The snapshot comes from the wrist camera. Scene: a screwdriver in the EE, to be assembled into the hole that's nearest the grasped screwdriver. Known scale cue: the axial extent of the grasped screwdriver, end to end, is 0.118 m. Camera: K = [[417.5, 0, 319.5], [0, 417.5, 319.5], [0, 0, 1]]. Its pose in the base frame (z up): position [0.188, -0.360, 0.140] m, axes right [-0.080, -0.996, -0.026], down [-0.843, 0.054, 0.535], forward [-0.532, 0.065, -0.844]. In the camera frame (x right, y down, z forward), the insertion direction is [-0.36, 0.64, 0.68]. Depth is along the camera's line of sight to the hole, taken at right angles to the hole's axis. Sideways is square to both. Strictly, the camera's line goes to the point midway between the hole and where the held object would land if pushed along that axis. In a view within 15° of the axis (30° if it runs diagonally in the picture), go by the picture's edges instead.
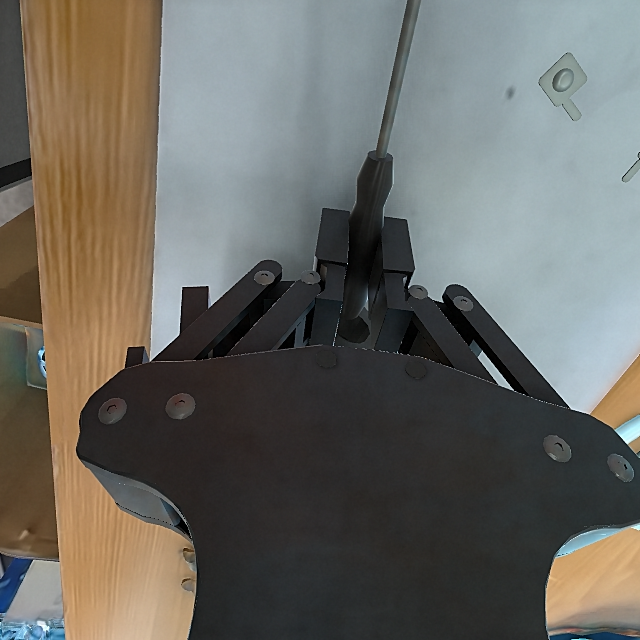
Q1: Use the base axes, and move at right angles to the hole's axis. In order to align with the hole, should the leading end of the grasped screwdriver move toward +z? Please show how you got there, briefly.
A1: Move to the right ≈ 3.5 mm, along [-0.49, -0.81, 0.31]
Move away from the viewer ≈ -3.4 mm, along [0.05, -0.39, -0.92]
z: 3.5 × 0.31 + -3.4 × -0.92 = 4.2 mm
Answer: yes
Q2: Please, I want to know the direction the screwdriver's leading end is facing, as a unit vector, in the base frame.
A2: [-0.96, 0.19, -0.22]
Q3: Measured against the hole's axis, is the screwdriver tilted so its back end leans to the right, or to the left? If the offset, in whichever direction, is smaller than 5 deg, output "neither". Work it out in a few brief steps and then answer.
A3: Leading end at x=346, y=312
50 mm back along its center line: x=380, y=155
If it were straight, that would be at x=433, y=171
The difference has a component of 52.8 px to the left
At about 4.38 px/mm, that's 52.8 / 4.38 = 12.1 mm
Its back end leans asin(12.1 / 50) = 14° that way, so its leading end points to the right
Answer: left
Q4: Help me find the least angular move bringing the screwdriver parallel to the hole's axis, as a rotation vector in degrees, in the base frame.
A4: [3, -2, -14]
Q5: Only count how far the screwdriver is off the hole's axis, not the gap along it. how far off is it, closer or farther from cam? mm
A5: farther, 3.4 mm
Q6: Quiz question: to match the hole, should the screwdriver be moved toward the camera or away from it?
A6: Toward it
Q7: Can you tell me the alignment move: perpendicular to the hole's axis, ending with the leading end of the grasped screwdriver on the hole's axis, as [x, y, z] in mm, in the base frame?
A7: [-1.9, -1.6, 4.2]
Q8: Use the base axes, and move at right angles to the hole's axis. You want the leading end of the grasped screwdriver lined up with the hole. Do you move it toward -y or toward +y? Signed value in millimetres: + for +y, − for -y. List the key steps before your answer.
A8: Move to the right ≈ 3.5 mm, along [-0.49, -0.81, 0.31]
Move away from the viewer ≈ -3.4 mm, along [0.05, -0.39, -0.92]
y: 3.5 × -0.81 + -3.4 × -0.39 = -1.5 mm
Answer: -1.5
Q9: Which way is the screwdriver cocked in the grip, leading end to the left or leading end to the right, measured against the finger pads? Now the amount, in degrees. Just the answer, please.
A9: 0 deg
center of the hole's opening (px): x=350, y=326
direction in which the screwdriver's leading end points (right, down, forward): [-0.11, 0.70, 0.71]
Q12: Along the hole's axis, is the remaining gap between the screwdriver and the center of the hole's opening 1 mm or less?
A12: yes
